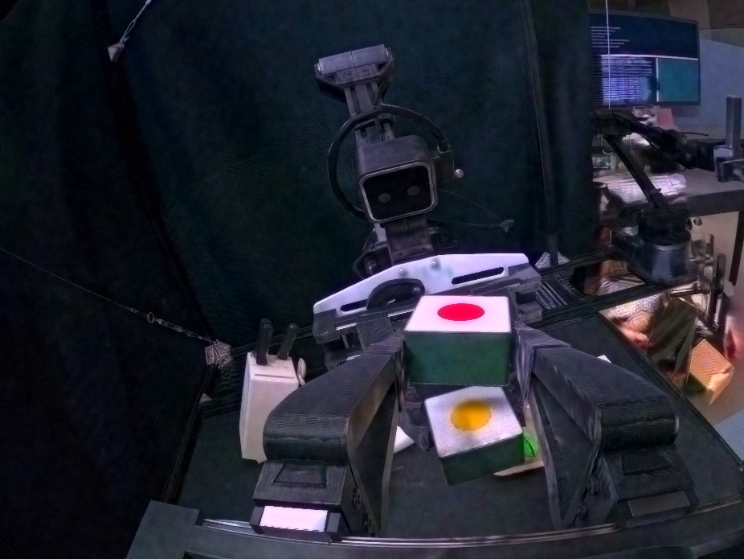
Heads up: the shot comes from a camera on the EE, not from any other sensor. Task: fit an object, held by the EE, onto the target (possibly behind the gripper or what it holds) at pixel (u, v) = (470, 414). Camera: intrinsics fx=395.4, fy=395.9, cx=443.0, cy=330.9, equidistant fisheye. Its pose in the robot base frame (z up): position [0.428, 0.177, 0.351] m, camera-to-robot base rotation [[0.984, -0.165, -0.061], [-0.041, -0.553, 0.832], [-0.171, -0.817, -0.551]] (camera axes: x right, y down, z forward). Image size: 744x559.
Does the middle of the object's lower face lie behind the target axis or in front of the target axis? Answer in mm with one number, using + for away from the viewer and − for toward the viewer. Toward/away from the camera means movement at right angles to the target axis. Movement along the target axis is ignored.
3.7
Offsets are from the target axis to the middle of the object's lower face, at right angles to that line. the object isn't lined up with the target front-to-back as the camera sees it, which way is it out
back, away from the camera
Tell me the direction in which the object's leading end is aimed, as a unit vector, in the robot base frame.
[-0.14, -0.17, -0.98]
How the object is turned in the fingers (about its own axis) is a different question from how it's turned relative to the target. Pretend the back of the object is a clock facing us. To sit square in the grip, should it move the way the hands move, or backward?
It should move backward, 6.5°.
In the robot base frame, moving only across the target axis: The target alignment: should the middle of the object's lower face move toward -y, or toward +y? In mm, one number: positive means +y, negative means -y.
-3.7
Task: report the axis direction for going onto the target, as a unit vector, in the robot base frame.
[0.00, 0.00, -1.00]
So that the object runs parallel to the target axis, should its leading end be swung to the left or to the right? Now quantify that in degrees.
8.5° right
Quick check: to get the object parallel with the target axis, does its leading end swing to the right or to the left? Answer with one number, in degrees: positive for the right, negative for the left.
8.5
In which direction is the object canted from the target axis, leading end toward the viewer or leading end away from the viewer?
Toward
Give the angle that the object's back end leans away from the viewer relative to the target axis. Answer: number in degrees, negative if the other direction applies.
9.5
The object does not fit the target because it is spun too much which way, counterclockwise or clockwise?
clockwise
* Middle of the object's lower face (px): [461, 361]
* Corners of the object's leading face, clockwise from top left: [424, 340], [507, 342], [509, 387], [407, 384]
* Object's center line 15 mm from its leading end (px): [461, 327]
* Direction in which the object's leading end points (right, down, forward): [0.03, 0.91, 0.41]
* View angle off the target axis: 43.9°
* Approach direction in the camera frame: [0.17, 0.82, 0.55]
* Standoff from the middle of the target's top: 27.7 mm
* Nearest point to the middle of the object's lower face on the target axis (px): [461, 367]
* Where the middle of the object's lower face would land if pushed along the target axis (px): [470, 409]
